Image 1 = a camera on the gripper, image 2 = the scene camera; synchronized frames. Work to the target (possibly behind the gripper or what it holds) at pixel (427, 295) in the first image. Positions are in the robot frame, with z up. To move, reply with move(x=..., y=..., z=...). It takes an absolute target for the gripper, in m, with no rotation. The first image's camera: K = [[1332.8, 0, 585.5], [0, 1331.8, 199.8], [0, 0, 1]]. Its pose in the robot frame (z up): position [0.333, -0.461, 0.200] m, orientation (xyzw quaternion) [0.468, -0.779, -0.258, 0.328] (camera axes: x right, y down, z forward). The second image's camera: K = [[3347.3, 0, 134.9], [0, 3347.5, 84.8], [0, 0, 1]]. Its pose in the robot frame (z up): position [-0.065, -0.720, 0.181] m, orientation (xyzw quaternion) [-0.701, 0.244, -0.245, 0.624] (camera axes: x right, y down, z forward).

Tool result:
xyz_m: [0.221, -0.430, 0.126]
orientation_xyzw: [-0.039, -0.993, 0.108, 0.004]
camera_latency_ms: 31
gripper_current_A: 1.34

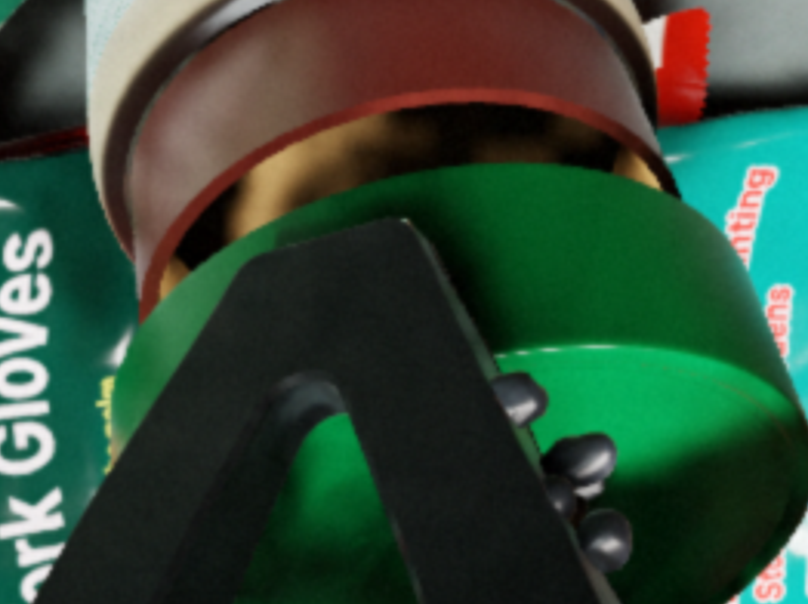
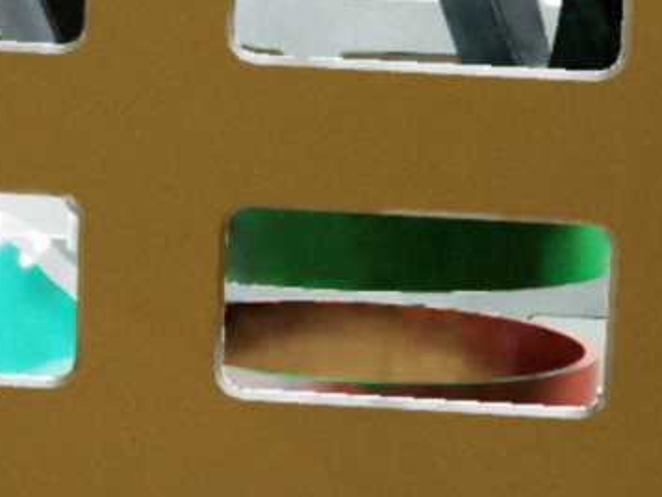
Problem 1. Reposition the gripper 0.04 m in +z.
move(x=0.221, y=-0.430, z=0.166)

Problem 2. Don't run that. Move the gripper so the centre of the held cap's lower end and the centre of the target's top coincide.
move(x=0.224, y=-0.431, z=0.115)
